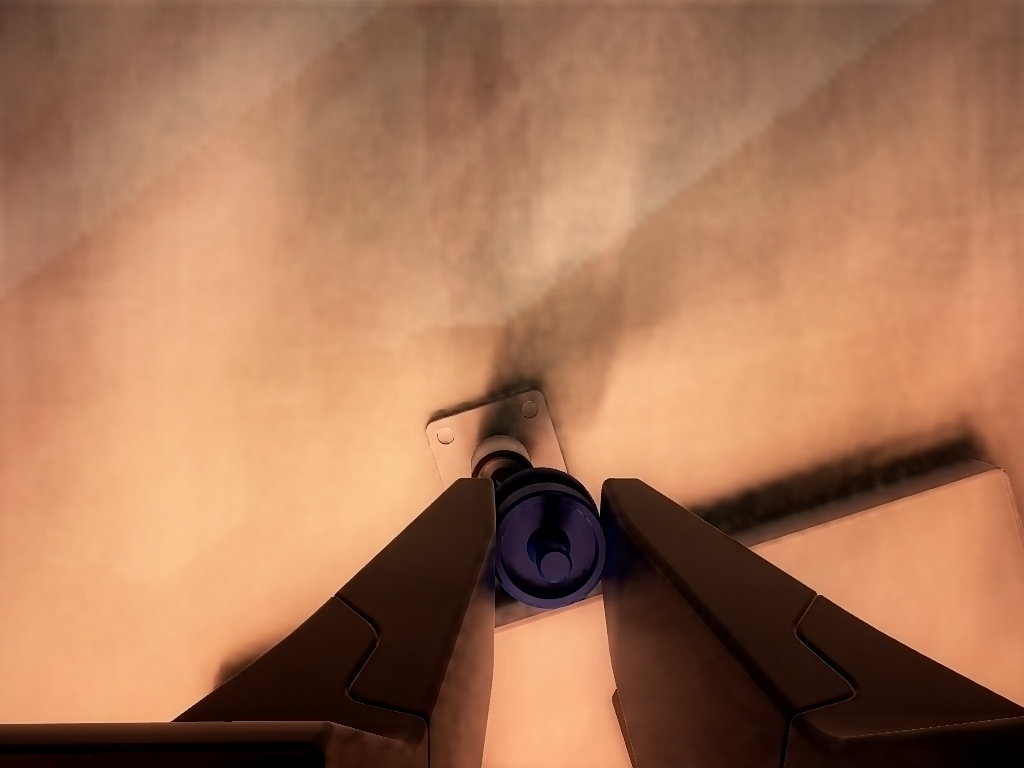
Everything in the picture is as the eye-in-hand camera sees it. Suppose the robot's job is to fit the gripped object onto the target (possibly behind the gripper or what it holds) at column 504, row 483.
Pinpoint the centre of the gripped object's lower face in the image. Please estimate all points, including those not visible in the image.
[540, 523]

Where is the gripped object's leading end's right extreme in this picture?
[597, 523]

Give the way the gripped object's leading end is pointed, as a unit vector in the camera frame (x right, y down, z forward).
[-0.04, -0.05, 1.00]

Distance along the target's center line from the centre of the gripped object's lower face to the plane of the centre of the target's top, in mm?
Unclear from nearly end-on: about 0 to 10 mm. A side view would help.

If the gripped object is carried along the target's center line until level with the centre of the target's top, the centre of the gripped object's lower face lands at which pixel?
[540, 522]

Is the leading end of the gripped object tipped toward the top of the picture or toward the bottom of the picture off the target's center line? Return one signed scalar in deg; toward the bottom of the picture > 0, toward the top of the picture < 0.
1

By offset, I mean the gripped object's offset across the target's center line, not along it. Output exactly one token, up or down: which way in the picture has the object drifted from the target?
down

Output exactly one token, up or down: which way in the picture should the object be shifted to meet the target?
up

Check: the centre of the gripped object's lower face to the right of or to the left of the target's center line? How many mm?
4.6 mm right

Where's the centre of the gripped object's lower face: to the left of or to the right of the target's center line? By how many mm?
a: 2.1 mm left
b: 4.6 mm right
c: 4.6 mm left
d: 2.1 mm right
b
